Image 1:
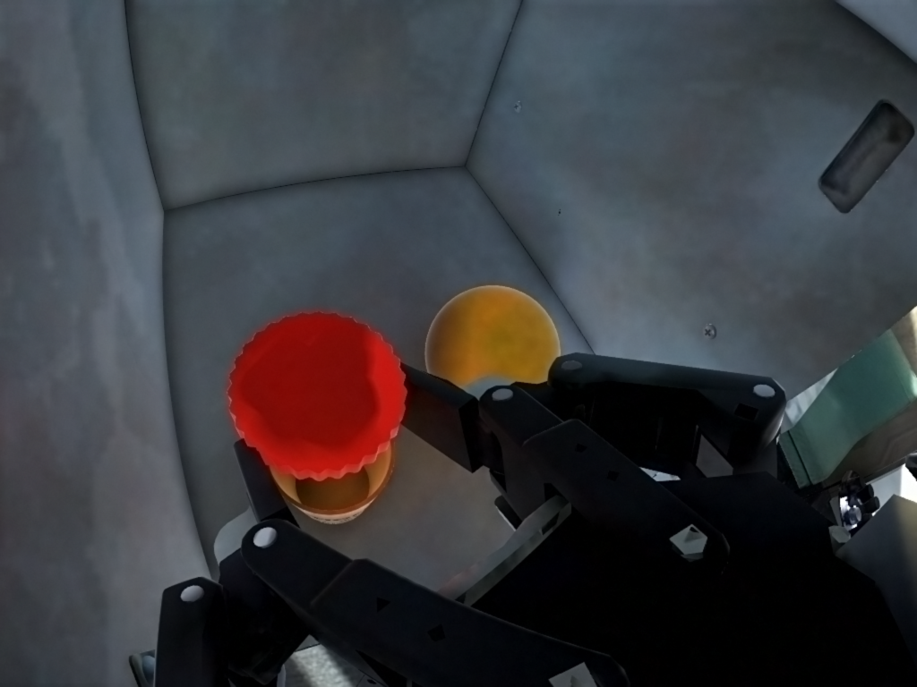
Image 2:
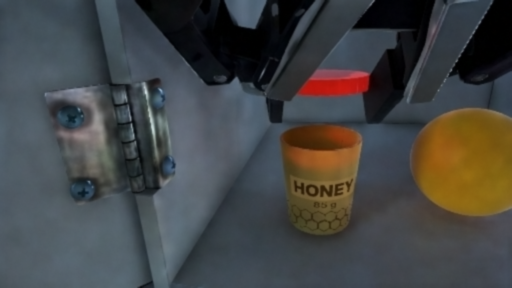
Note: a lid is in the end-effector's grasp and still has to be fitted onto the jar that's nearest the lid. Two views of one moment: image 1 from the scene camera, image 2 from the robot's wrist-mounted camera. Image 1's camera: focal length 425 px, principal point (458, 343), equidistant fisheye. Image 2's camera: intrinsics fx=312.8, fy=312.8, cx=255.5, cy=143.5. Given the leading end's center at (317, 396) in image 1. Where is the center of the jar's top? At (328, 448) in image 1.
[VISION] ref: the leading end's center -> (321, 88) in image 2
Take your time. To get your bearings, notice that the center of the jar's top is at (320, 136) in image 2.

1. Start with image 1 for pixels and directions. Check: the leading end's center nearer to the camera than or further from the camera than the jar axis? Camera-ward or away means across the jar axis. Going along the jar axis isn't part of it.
further

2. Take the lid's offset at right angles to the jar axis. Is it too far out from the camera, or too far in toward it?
Too far out from the camera, 7.4 mm.

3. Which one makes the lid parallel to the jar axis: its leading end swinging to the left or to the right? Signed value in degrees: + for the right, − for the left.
1

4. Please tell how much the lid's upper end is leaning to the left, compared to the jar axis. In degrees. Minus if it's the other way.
-1

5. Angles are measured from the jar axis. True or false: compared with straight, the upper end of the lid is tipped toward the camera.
False

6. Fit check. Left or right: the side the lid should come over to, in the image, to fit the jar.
Right
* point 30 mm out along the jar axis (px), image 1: (325, 413)
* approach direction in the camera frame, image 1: [-0.25, 0.53, 0.81]
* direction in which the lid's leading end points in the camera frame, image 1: [-0.25, 0.56, 0.79]
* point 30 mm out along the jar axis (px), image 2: (321, 82)
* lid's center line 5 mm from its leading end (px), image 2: (321, 79)
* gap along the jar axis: 25.5 mm
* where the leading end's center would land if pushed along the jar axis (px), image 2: (320, 132)
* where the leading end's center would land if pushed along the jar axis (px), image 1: (321, 428)
